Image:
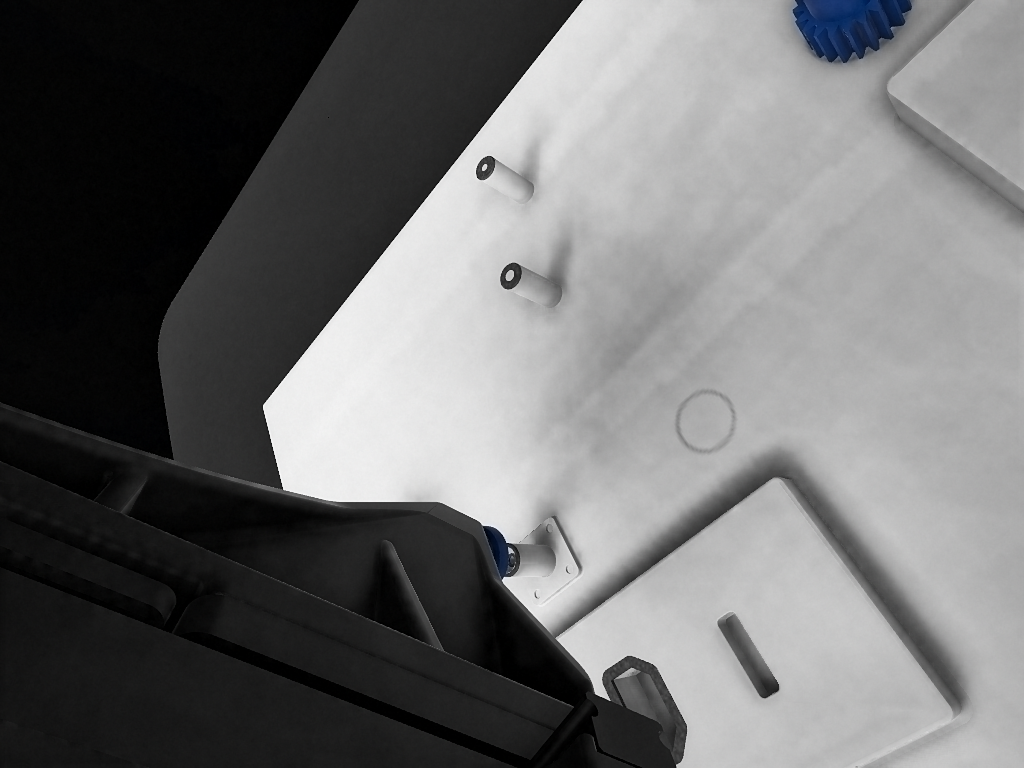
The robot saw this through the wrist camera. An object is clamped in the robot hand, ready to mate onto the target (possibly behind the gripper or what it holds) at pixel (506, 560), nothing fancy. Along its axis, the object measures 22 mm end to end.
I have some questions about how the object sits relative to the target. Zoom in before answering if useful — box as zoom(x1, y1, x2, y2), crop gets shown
zoom(450, 510, 570, 630)
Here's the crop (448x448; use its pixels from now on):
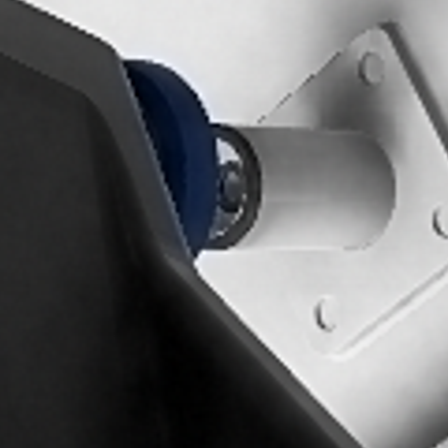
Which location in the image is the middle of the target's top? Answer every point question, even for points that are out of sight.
(209, 186)
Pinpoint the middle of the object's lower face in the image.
(138, 178)
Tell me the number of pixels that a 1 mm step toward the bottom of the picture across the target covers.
15.3
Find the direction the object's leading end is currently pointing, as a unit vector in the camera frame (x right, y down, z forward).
[0.66, 0.21, 0.72]
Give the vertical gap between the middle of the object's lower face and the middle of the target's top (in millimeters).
11.9 mm
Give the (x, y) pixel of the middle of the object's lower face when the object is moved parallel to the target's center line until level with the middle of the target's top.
(261, 181)
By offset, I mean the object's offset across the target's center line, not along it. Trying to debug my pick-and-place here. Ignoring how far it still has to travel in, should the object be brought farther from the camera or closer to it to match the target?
Farther
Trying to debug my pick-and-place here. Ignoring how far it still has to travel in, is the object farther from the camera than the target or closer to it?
Closer
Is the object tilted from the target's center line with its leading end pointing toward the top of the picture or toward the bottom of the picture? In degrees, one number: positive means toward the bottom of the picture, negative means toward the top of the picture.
1
